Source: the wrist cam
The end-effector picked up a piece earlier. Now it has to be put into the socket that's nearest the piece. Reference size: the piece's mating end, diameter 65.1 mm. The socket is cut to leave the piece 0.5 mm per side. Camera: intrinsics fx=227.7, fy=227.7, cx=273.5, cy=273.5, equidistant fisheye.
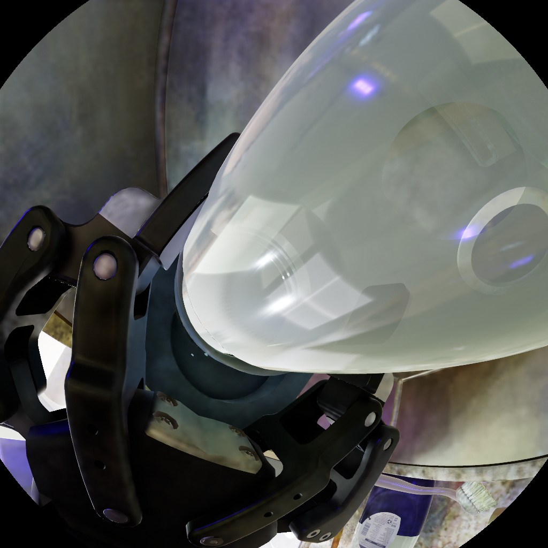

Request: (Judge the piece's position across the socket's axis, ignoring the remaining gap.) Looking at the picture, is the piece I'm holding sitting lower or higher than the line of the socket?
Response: higher

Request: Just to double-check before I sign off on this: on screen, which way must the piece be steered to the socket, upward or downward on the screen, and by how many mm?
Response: Downward, 17.6 mm

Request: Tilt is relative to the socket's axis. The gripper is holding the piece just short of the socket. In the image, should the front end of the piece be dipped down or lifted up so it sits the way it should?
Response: down

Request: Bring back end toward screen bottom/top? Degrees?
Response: Toward screen top, 5°

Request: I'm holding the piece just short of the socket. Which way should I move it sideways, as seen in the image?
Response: Right.

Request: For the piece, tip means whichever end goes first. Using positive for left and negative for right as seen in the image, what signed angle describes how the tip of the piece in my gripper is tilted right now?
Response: 3°

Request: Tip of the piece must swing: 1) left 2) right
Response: 2

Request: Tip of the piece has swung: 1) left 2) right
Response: 1
